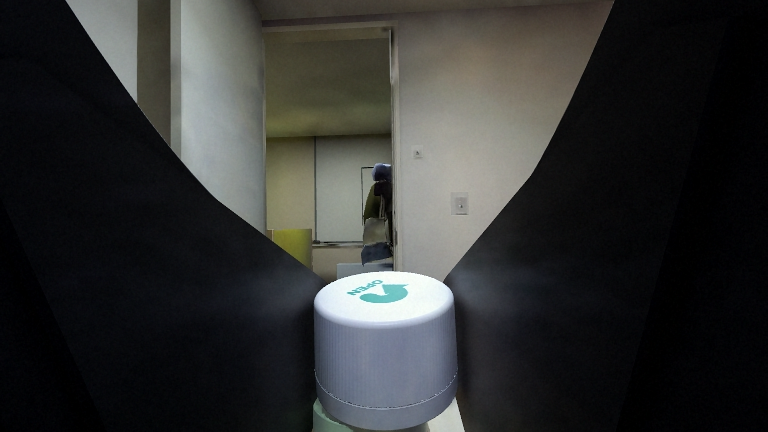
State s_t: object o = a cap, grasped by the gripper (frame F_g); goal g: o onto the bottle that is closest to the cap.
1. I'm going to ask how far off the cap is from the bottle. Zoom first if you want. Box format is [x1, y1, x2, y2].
[260, 122, 570, 432]
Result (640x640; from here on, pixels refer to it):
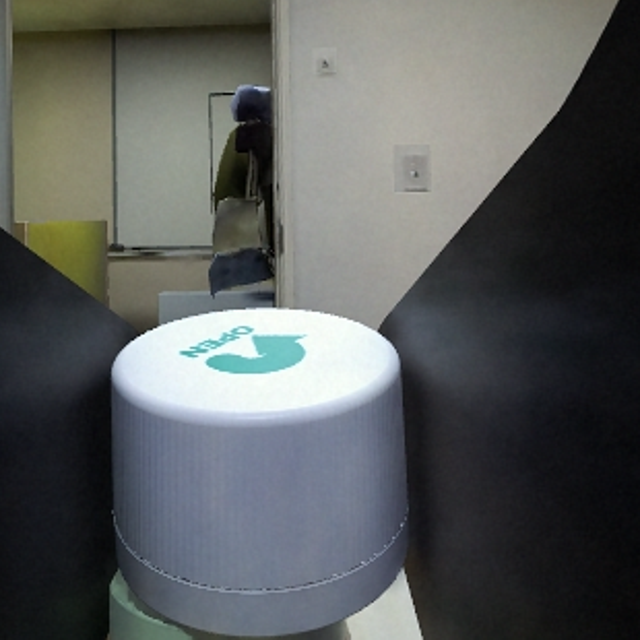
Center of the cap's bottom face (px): (261, 531)
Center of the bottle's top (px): (226, 563)
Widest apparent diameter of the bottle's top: 238 px
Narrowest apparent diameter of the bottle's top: 112 px
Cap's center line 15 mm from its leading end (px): (256, 400)
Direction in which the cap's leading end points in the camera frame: [0.03, 0.99, 0.16]
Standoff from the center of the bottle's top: 3.3 mm
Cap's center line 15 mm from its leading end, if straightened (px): (259, 391)
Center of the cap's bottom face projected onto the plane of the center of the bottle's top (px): (262, 562)
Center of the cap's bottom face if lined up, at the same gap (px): (226, 532)
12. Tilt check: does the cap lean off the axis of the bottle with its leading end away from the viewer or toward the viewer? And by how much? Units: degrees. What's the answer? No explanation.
Away, 11°
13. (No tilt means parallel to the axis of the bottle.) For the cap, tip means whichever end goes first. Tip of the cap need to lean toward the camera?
Yes
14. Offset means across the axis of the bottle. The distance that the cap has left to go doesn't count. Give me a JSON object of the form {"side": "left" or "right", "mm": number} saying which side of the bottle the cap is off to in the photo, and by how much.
{"side": "right", "mm": 3.8}
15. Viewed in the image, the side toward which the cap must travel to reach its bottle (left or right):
Left
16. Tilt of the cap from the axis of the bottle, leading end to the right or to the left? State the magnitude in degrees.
Right, 1°
